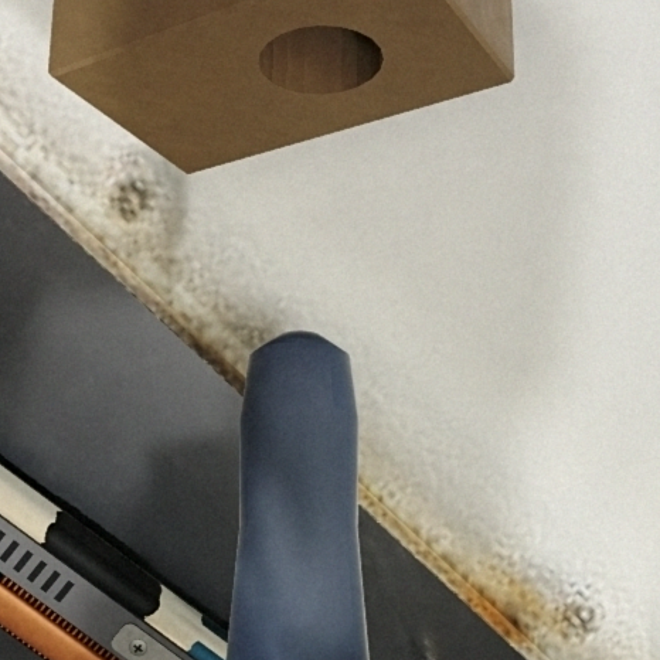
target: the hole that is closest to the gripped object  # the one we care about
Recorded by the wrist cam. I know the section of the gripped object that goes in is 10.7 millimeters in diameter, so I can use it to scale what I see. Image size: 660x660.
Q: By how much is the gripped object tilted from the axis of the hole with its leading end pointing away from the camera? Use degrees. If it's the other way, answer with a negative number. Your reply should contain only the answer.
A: -1
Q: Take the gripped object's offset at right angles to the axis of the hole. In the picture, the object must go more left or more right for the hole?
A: More right
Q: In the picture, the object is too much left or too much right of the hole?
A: Too much left
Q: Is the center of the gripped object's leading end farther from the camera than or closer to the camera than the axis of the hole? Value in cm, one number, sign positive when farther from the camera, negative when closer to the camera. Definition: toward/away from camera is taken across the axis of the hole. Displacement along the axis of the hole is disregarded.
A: 0.4
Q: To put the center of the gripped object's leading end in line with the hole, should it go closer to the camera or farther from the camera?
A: Closer
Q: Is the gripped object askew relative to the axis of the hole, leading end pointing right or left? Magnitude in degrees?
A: 0 degrees
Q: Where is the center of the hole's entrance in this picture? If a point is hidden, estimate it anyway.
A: (320, 61)
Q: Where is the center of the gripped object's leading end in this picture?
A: (299, 338)
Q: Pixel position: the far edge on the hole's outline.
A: (319, 94)
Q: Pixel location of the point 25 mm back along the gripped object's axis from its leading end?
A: (297, 609)
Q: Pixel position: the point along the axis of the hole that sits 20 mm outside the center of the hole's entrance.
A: (318, 255)
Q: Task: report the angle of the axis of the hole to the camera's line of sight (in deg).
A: 58 degrees
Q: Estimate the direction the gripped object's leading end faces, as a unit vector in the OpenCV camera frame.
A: [0.03, -0.96, 0.28]
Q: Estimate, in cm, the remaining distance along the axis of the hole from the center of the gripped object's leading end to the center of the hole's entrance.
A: 2.7 cm
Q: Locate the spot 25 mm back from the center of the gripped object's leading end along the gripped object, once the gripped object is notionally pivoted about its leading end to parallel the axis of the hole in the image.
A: (296, 609)
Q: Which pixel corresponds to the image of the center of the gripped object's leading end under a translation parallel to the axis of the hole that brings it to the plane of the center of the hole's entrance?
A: (303, 83)
